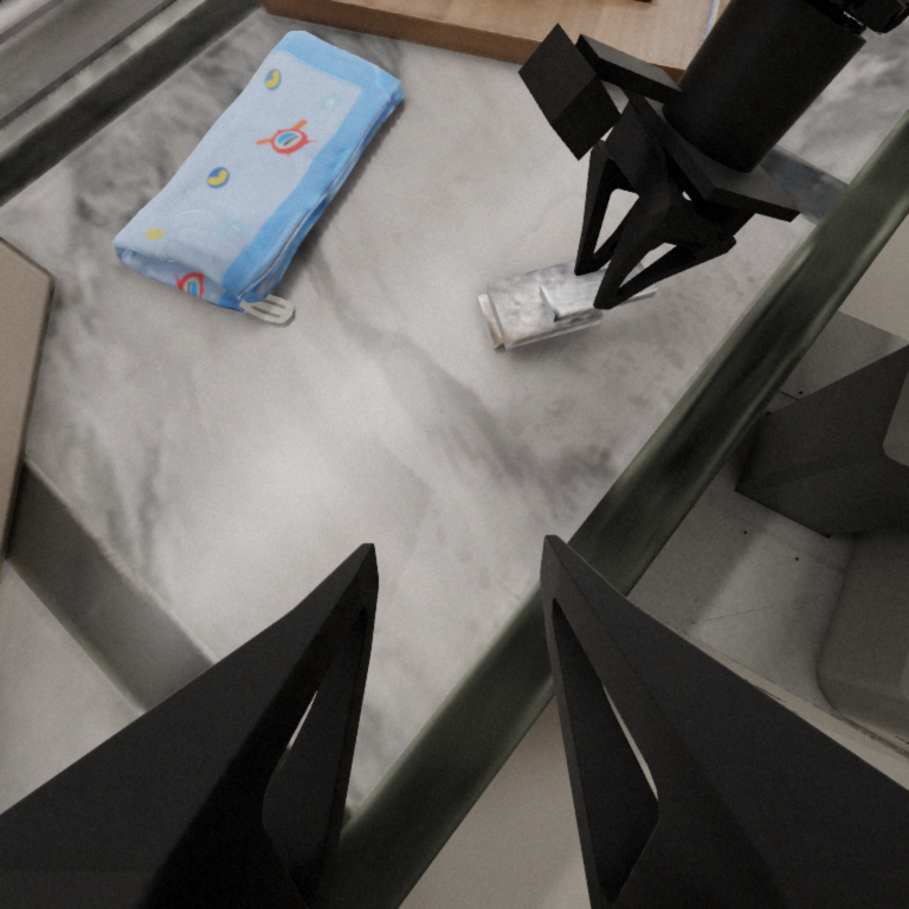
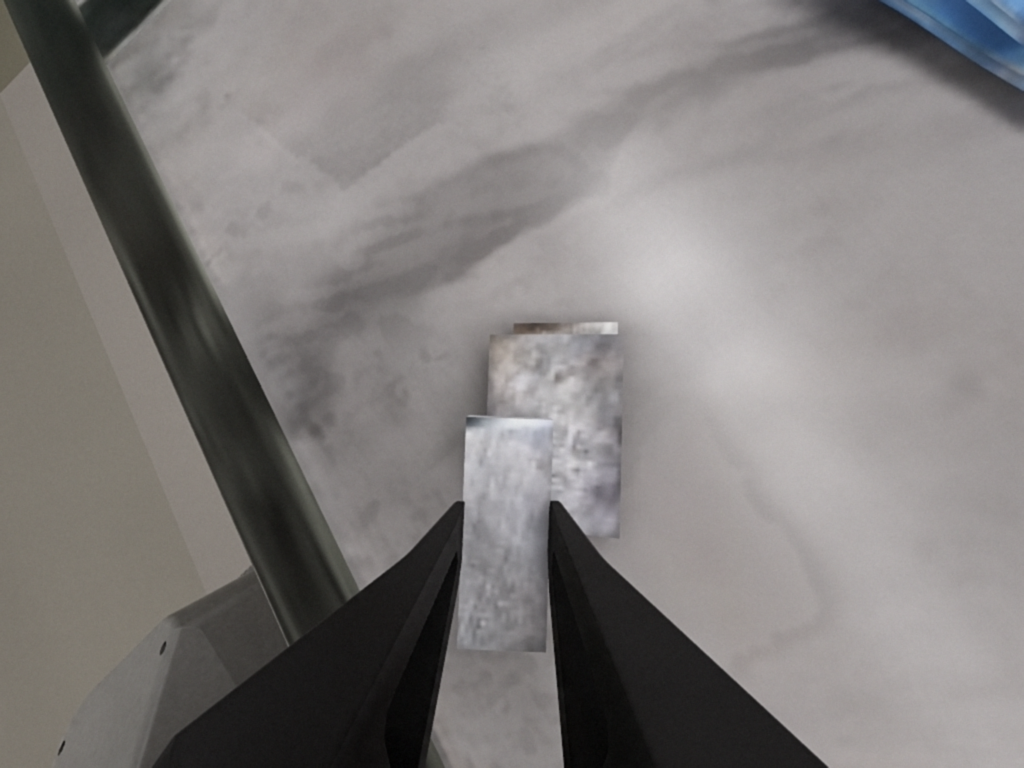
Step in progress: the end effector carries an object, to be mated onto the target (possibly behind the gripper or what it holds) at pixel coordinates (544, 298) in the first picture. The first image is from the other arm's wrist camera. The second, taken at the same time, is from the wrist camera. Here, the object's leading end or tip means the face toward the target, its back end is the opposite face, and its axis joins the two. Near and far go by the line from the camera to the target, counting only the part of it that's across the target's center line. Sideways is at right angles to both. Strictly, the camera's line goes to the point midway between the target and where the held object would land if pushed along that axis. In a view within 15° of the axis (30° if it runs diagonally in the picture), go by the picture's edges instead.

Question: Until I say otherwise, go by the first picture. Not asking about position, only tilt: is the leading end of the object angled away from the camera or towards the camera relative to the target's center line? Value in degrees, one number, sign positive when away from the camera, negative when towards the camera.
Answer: -8.4
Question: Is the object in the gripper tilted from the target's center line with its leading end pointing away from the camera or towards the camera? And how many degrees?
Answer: 8.4° towards
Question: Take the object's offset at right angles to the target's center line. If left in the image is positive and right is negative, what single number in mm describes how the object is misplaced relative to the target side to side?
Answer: -33.3 mm
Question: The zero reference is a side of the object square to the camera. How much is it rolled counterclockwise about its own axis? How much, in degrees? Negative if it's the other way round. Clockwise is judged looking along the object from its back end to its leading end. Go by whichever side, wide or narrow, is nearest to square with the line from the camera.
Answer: 35.1
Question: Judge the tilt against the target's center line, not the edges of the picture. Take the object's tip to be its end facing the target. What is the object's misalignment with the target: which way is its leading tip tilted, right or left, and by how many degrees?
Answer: Right, 6.3 degrees
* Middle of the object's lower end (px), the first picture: (595, 295)
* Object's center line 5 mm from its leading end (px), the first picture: (597, 290)
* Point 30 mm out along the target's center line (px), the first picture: (552, 272)
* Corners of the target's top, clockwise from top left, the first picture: (486, 282), (580, 257), (604, 315), (507, 341)
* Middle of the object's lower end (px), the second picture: (506, 523)
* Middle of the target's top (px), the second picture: (551, 431)
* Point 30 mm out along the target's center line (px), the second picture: (544, 442)
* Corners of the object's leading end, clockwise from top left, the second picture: (469, 415), (550, 418), (543, 634), (460, 630)
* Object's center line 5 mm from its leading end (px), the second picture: (505, 529)
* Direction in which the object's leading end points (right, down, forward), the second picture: [0.01, 0.03, 1.00]
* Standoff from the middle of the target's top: 10.7 mm
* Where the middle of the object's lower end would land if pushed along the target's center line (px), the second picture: (512, 512)
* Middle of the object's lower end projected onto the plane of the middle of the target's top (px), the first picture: (591, 304)
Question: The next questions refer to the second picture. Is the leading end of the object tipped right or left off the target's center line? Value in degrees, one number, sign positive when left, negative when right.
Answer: 10.5
